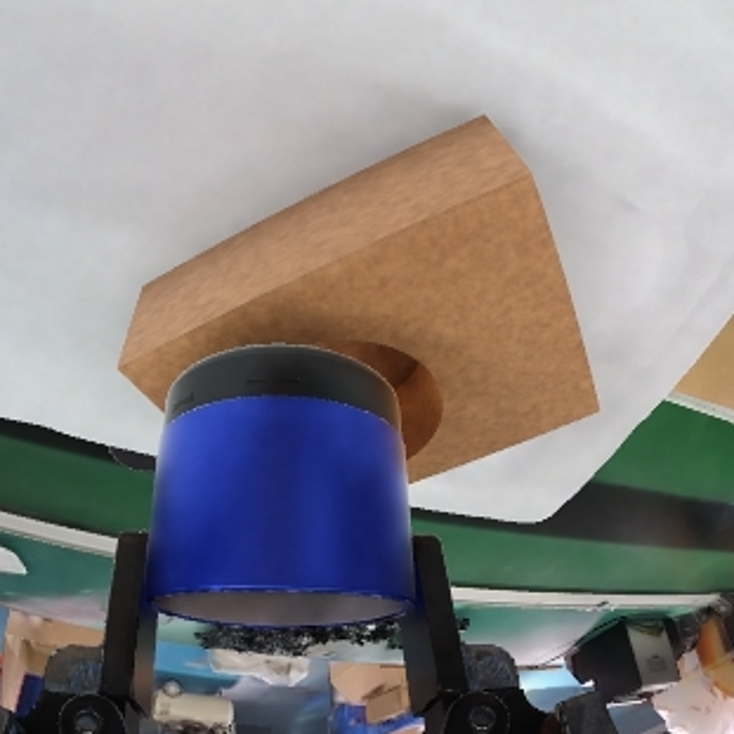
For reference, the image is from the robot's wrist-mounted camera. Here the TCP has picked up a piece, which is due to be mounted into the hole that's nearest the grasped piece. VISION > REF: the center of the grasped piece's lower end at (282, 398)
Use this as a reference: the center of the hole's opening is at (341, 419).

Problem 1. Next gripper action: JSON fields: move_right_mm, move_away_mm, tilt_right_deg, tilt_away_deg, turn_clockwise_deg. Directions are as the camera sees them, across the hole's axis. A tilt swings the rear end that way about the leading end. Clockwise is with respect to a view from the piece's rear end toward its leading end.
{"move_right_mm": 15.7, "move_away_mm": 24.2, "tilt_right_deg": 2, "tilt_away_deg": -15, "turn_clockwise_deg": 0}
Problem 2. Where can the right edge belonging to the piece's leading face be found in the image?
(388, 396)
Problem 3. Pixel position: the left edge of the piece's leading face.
(179, 399)
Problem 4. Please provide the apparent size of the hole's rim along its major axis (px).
206 px
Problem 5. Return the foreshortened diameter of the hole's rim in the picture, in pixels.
139 px
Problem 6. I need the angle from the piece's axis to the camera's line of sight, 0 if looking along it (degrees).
61 degrees
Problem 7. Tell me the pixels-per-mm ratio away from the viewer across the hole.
2.2
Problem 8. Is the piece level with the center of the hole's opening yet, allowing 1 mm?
No
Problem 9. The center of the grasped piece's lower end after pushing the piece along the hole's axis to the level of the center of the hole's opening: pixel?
(282, 362)
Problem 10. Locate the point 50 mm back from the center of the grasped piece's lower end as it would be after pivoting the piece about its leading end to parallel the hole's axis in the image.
(283, 577)
